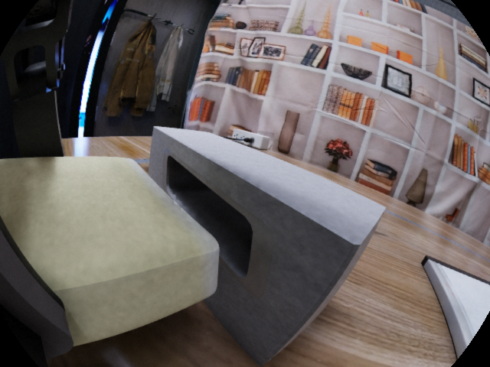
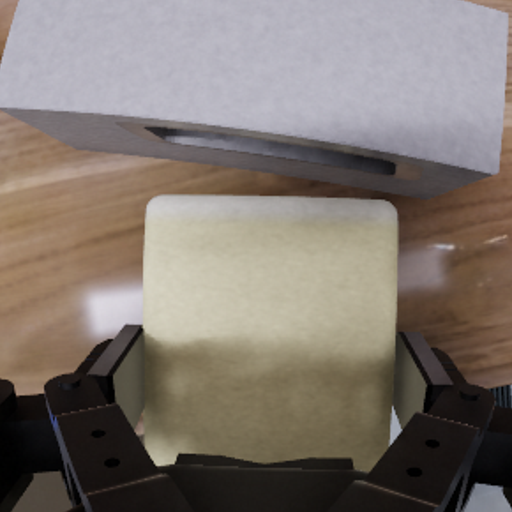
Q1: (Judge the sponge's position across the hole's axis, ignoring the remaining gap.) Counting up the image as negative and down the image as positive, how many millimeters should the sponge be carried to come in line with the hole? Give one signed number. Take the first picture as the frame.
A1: -1.1 mm
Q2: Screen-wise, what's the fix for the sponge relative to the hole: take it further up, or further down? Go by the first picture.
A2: Take it further up on the screen.
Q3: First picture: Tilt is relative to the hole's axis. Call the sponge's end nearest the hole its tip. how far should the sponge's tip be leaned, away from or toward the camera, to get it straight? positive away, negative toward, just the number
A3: -8°
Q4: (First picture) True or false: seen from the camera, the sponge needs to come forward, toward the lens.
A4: False
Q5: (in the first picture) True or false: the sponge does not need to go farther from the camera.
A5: False
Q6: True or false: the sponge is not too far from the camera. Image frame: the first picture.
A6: True
